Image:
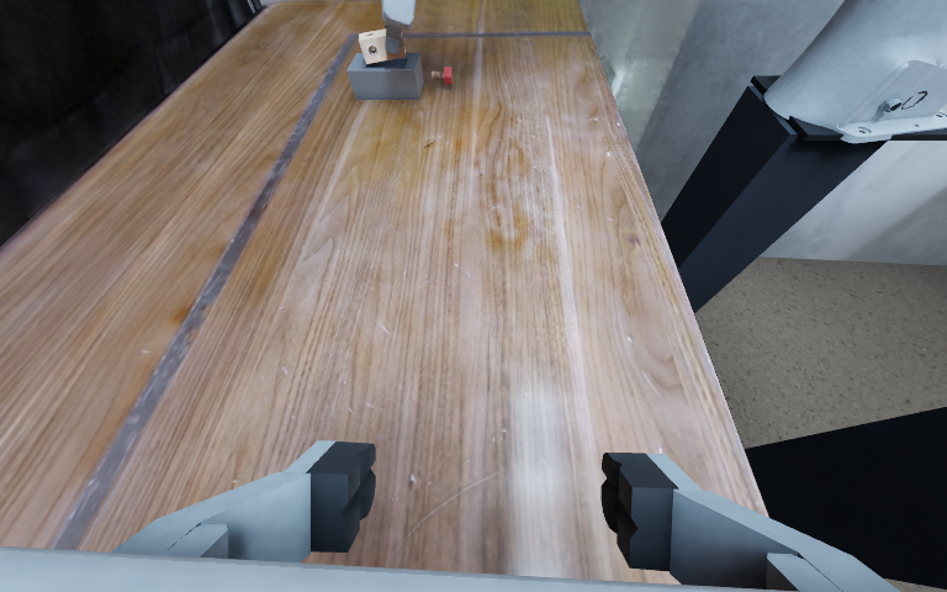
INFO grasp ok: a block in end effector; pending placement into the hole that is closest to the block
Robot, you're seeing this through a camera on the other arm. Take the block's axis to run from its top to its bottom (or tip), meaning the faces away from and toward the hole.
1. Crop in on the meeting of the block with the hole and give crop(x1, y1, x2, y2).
crop(330, 0, 460, 130)
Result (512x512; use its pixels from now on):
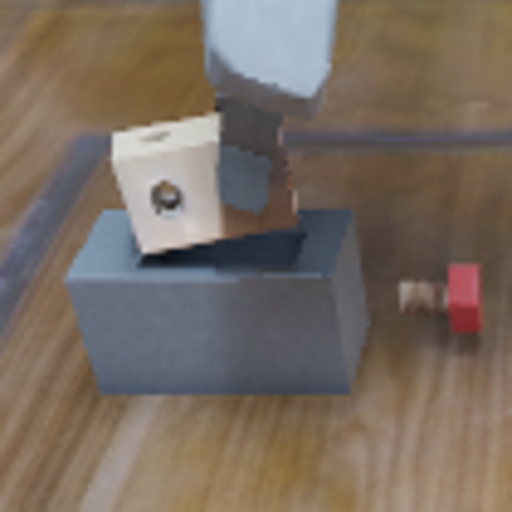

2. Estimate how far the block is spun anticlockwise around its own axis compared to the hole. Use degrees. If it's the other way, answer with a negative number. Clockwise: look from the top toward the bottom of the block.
13

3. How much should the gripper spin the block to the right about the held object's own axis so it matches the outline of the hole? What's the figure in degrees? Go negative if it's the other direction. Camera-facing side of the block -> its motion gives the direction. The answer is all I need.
-13

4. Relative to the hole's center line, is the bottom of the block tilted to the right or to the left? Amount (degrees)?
right, 4 degrees

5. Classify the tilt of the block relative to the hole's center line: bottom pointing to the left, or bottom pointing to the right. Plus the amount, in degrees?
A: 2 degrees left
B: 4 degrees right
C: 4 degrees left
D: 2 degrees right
B

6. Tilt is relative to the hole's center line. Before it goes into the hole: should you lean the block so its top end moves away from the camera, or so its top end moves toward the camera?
toward

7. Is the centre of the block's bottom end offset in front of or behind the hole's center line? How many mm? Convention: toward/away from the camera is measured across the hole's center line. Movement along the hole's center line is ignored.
Hard to tell from this view: somewhere between 11.0 mm in front and 7.0 mm behind. I'd look again from closer, or from another side.

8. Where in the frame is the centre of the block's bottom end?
(220, 226)

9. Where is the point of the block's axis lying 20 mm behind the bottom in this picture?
(202, 163)

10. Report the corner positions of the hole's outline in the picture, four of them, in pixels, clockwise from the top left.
(154, 232), (307, 231), (294, 266), (137, 266)

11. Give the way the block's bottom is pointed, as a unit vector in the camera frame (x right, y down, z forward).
[0.10, 0.58, 0.81]

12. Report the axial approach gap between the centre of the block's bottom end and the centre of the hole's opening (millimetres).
8.2 mm

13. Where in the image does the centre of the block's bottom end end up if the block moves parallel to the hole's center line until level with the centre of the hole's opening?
(225, 251)

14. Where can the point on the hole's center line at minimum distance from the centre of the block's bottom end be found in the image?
(218, 224)
